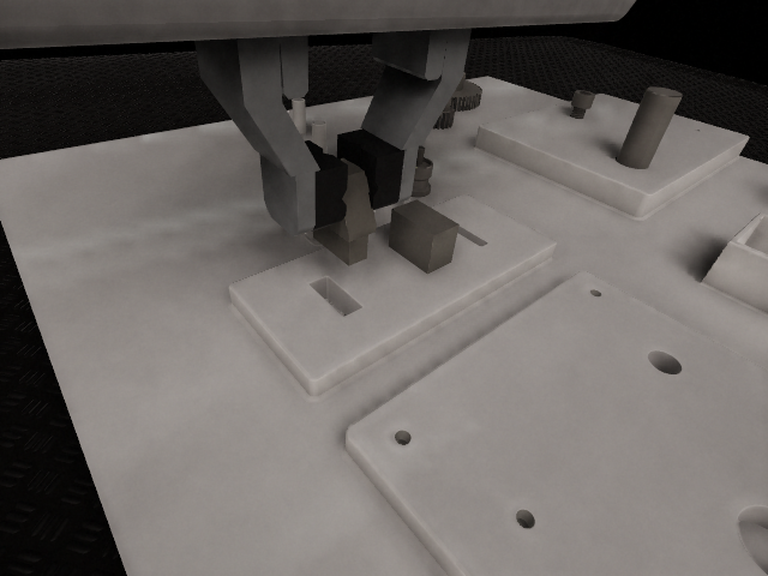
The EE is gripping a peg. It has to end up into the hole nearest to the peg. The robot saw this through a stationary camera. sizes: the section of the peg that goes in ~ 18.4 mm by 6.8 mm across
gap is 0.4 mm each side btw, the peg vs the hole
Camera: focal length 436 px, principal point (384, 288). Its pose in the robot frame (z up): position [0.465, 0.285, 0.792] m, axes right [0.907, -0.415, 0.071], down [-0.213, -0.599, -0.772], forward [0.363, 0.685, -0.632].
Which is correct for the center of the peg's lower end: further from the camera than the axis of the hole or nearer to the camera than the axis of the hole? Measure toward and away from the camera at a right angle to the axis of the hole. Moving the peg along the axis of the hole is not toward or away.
Further
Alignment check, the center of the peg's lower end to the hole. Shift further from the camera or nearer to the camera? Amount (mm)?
Nearer, 3.4 mm
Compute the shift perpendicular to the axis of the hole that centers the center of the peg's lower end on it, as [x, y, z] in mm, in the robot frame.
[-2.3, -2.8, 0.0]
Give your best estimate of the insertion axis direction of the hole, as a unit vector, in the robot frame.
[0.00, 0.00, -1.00]
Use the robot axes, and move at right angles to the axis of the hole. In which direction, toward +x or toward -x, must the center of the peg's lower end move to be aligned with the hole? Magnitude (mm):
-x, 2.3 mm
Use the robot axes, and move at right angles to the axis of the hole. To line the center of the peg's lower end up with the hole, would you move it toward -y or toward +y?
-y
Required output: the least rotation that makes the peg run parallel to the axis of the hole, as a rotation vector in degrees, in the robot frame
[0, 0, 0]
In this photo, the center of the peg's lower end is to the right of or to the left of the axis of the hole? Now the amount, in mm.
Right, 1.2 mm
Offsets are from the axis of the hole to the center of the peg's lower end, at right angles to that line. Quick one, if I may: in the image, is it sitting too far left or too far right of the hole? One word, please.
right
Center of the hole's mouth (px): (335, 294)
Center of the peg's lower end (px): (339, 247)
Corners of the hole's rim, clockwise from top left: (308, 283), (327, 275), (363, 306), (343, 316)
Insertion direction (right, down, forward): [-0.07, 0.77, 0.63]
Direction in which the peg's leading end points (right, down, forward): [-0.08, 0.77, 0.63]
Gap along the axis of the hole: 15.9 mm
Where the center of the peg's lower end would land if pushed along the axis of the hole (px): (339, 287)
